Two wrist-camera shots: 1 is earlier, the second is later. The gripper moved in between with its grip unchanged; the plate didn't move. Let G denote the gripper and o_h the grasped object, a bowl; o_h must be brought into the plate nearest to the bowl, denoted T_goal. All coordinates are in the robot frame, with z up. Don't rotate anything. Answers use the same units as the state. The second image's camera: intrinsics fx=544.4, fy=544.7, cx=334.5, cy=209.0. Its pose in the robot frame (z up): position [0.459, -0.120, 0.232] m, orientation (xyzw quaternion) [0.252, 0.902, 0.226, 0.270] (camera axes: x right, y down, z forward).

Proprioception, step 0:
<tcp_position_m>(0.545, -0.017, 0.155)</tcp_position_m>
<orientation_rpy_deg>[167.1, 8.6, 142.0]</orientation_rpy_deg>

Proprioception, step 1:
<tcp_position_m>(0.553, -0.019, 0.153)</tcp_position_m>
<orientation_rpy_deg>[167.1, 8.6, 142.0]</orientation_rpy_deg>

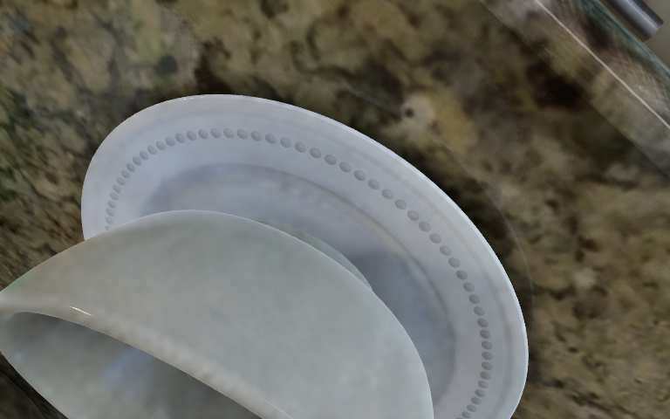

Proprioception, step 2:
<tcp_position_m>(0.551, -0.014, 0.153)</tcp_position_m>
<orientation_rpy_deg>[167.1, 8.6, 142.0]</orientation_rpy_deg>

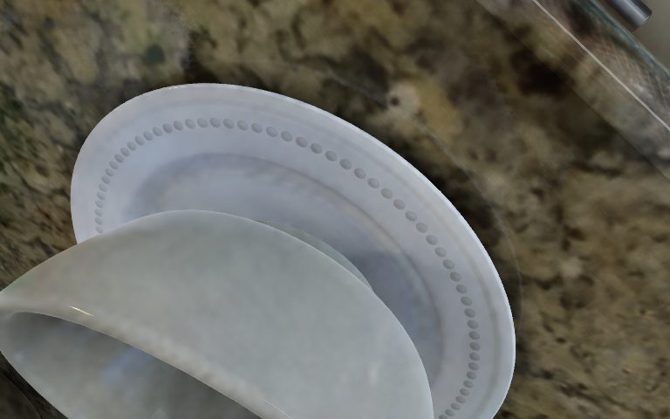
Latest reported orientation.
[167.1, 8.6, 142.0]
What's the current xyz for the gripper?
(0.551, -0.014, 0.153)
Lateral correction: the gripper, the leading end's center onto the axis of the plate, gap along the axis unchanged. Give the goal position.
(0.581, -0.001, 0.153)
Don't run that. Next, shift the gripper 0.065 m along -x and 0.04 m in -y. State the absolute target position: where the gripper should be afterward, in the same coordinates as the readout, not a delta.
(0.486, -0.054, 0.153)
